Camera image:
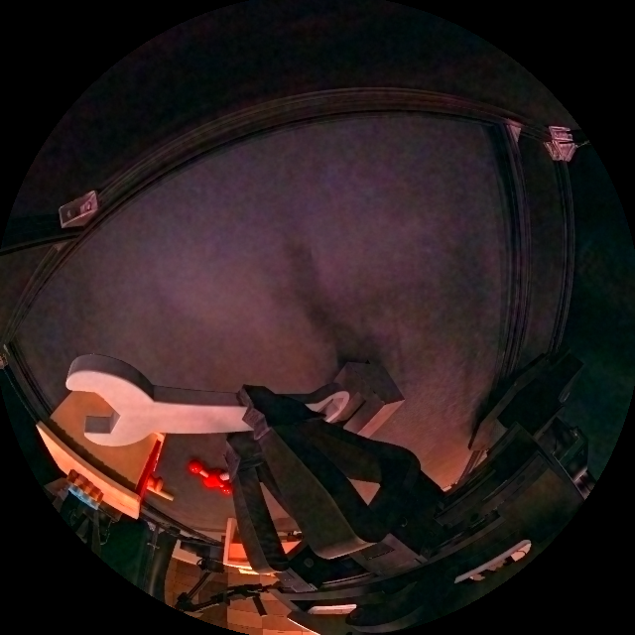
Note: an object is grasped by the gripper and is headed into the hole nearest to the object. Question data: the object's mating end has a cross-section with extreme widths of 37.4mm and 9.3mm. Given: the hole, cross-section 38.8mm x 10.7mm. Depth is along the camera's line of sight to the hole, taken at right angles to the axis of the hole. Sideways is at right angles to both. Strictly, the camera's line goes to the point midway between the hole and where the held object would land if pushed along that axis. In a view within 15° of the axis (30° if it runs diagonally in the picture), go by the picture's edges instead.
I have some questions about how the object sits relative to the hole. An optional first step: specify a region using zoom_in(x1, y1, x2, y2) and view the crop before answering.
zoom_in(160, 270, 410, 520)
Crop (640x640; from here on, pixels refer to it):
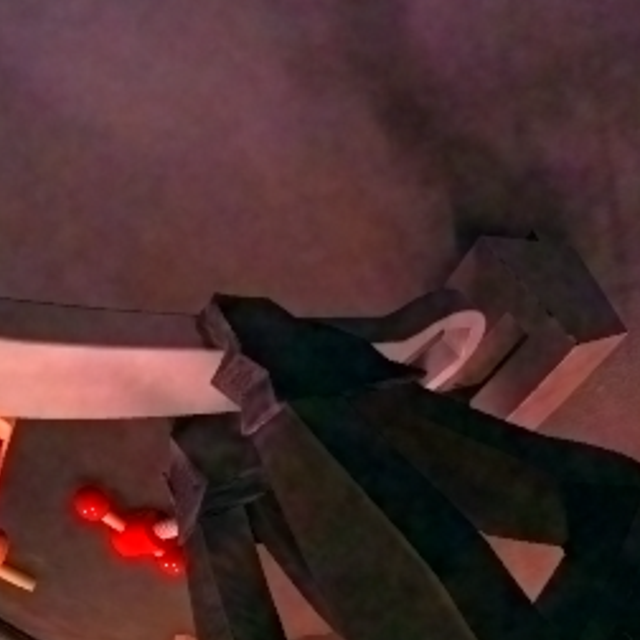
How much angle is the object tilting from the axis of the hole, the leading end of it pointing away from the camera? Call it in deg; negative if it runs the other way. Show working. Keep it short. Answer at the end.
If it were straight, the object would be seen about 38° from end-on
It's seen about 35° from end-on
Its back end leans 38 - 35 = 3° closer to the camera, so its leading end points farther from the camera
Final answer: 3
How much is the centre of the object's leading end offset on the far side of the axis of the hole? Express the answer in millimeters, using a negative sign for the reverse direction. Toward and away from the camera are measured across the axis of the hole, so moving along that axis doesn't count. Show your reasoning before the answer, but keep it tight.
Leading end at [461, 345], hole at [480, 367]
Gap along the axis ≈ 7.3 mm
Pushed straight in, it lands at [476, 343]
Its miss has a component of 0.2 px farther from the camera
Scale that way ≈ 2.64 px/mm
Offset = 0.2 / 2.64 = 0.1 mm
Final answer: 0.1
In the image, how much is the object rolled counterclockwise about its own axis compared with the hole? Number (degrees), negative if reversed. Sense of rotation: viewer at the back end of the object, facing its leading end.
4
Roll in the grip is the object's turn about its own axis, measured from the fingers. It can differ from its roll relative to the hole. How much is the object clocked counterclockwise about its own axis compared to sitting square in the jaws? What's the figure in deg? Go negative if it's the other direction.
3
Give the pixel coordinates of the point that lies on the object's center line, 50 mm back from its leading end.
[336, 358]
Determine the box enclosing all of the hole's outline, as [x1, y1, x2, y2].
[435, 310, 529, 418]
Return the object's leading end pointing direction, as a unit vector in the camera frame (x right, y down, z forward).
[0.64, 0.23, 0.73]
